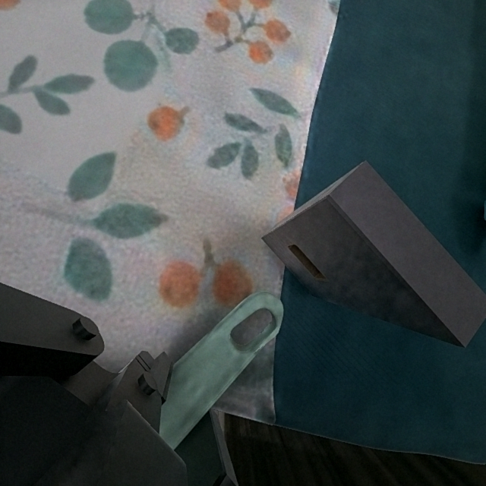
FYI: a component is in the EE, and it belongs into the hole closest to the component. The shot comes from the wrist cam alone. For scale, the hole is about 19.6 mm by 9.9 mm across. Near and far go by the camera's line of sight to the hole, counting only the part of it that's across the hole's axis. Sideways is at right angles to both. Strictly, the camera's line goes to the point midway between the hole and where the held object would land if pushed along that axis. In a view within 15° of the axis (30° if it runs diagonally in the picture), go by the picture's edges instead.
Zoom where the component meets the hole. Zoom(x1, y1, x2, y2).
zoom(170, 230, 370, 430)
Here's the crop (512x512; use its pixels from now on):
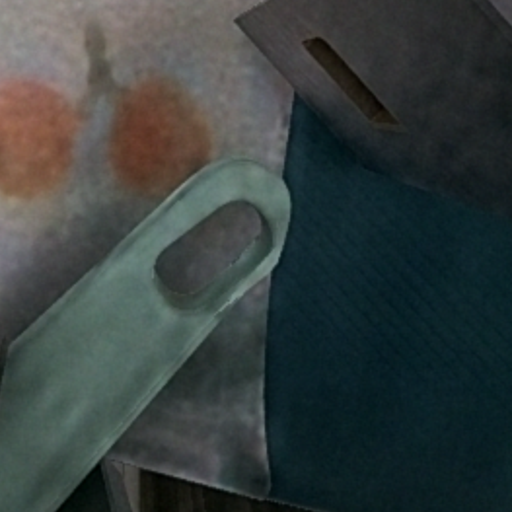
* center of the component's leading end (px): (274, 172)
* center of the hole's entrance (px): (347, 81)
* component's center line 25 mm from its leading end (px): (168, 279)
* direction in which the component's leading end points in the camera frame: [0.73, -0.66, 0.15]
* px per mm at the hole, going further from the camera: 2.0
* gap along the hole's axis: 19.7 mm
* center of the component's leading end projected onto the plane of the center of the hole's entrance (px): (350, 95)
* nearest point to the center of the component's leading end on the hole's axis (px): (267, 160)
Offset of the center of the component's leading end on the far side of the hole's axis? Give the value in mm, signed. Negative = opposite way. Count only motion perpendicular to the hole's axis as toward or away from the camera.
4.5
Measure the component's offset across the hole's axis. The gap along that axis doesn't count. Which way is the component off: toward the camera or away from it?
Away from the camera, 4.5 mm.
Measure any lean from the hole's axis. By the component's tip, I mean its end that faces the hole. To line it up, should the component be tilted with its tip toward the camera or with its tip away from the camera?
Tilt it 2° with its tip away from the camera.
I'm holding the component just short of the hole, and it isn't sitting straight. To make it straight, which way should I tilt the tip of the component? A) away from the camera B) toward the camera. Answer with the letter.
A
